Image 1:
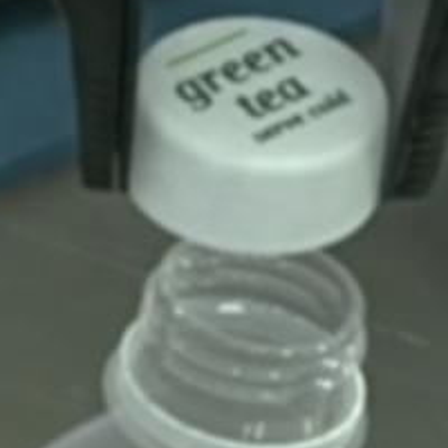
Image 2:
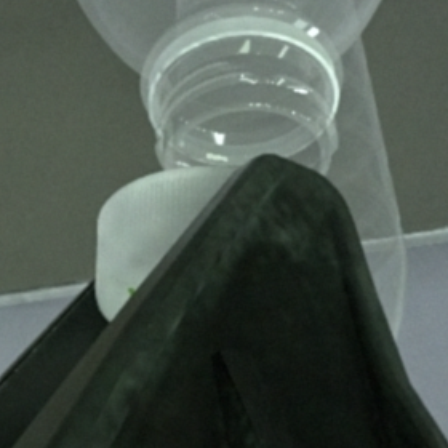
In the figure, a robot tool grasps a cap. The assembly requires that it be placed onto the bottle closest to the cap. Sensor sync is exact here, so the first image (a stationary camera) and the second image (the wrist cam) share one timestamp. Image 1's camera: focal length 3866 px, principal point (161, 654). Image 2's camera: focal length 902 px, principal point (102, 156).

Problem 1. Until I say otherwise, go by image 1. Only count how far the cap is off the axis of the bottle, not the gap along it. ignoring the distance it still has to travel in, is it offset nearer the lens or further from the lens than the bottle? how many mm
further from the lens, 4.4 mm

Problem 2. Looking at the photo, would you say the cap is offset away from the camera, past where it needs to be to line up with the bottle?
Yes

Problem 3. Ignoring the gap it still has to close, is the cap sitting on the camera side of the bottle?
No

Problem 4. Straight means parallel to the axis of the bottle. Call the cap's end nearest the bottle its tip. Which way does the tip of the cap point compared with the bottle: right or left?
Right

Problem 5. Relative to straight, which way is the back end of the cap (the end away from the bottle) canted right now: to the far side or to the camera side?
Camera side

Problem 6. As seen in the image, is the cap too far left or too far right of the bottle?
Too far left

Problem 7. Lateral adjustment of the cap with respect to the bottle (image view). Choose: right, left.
Right
